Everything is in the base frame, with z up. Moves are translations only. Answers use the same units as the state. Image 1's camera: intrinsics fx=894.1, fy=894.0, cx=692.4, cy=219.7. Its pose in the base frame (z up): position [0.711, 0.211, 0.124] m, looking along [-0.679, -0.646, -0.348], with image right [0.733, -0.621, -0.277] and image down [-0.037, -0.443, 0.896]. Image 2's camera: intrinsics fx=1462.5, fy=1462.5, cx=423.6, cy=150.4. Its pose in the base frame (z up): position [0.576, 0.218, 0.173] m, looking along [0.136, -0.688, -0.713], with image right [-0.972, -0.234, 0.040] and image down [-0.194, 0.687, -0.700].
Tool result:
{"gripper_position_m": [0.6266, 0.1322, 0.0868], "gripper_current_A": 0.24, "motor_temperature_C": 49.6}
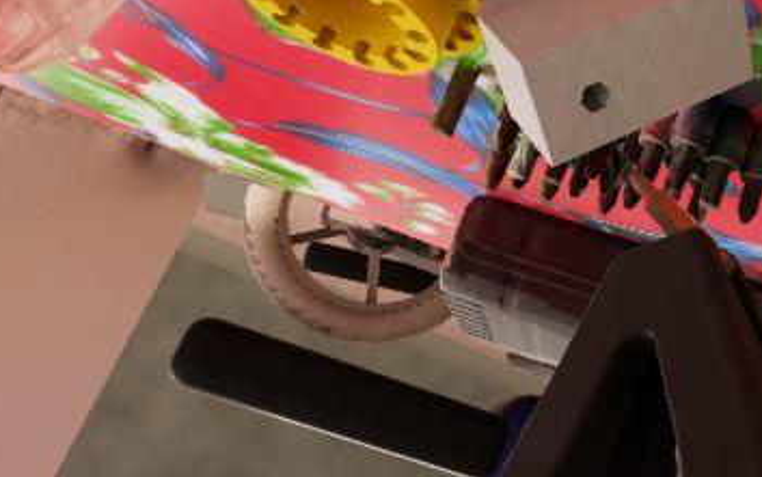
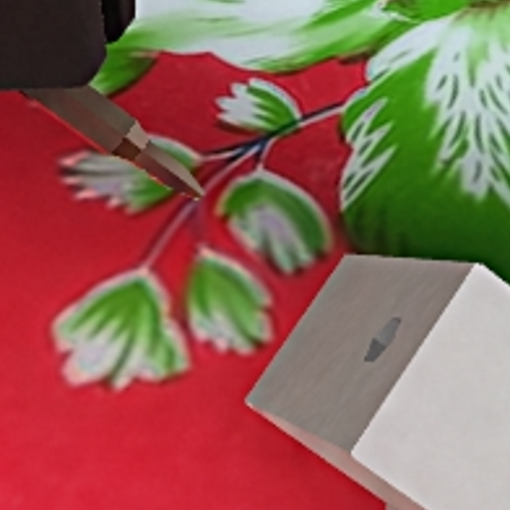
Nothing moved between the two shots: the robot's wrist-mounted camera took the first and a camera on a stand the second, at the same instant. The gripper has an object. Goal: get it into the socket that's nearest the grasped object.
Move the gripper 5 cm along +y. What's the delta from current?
[0.0000, 0.0500, 0.0000]
